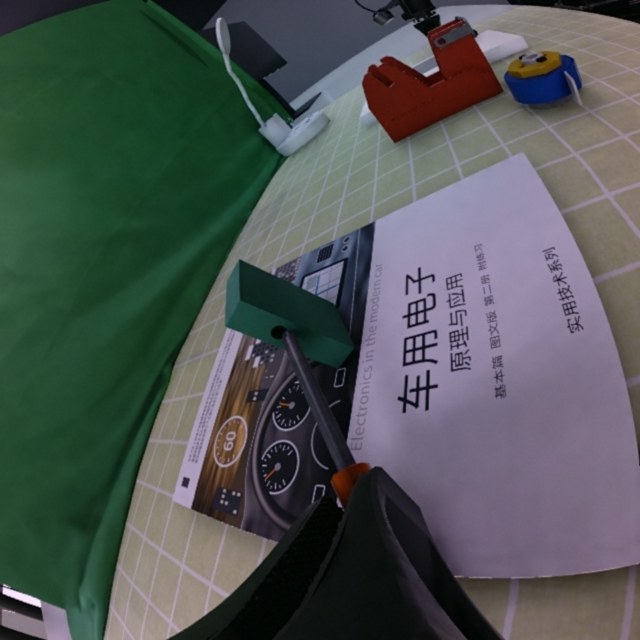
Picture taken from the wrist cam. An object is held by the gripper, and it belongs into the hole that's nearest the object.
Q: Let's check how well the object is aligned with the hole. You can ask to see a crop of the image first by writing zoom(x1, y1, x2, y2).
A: zoom(240, 300, 340, 400)
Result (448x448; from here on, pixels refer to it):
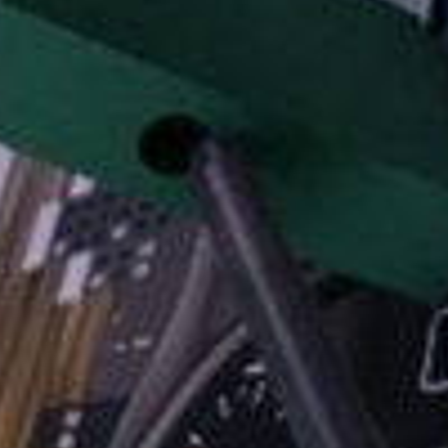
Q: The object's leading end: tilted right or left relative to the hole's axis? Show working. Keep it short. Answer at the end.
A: Leading end at (210, 153)
30 mm back along its center line: (330, 424)
If it were straight, that would be at (268, 394)
The difference has a component of 56.1 px right
At about 13.33 px/mm, that's 56.1 / 13.33 = 4.2 mm
Its tail end leans asin(4.2 / 30) = 8° that way, so its leading end points left
=> left
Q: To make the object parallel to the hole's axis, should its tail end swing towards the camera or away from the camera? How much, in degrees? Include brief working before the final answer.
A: Leading end at (210, 153)
30 mm back along its center line: (330, 424)
If it were straight, that would be at (268, 394)
The difference has a component of 51.6 px away from the camera
At about 8.89 px/mm, that's 51.6 / 8.89 = 5.8 mm
Its tail end leans asin(5.8 / 30) = 11° that way, so its leading end points towards the camera
=> towards, 11 deg
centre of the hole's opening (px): (175, 145)
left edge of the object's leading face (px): (184, 161)
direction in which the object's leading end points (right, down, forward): [-0.37, -0.67, 0.65]
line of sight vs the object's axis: 49 deg
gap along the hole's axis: 2.1 mm
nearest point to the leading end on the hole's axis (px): (178, 159)
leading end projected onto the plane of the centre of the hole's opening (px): (207, 139)
